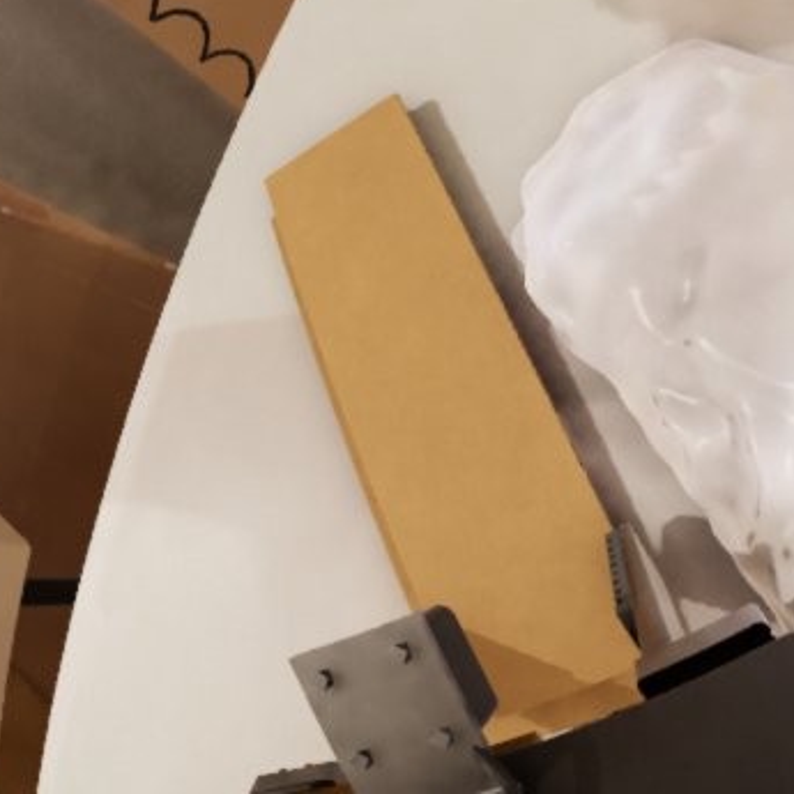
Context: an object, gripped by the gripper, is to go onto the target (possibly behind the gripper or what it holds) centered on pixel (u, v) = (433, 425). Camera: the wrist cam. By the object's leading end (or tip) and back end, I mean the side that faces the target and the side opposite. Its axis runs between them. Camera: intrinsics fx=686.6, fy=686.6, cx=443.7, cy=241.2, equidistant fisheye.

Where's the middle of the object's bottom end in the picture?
(432, 383)
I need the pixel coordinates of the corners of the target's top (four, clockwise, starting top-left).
(269, 218), (400, 131), (668, 690), (474, 759)
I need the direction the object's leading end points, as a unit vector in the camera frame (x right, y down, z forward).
[0.37, 0.32, 0.87]
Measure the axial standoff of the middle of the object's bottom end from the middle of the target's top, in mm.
3.5
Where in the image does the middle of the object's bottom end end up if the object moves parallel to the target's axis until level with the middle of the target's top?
(437, 384)
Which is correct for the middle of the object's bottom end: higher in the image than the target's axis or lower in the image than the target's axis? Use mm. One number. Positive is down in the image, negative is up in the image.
-13.0
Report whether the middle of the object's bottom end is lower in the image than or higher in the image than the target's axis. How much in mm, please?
13.0 mm higher
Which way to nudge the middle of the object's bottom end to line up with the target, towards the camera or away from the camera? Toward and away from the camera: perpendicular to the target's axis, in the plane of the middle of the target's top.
Towards
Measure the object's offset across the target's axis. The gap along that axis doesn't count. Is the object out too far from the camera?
Yes
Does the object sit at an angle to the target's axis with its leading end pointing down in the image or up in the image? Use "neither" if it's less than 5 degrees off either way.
neither
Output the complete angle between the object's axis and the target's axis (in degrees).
1
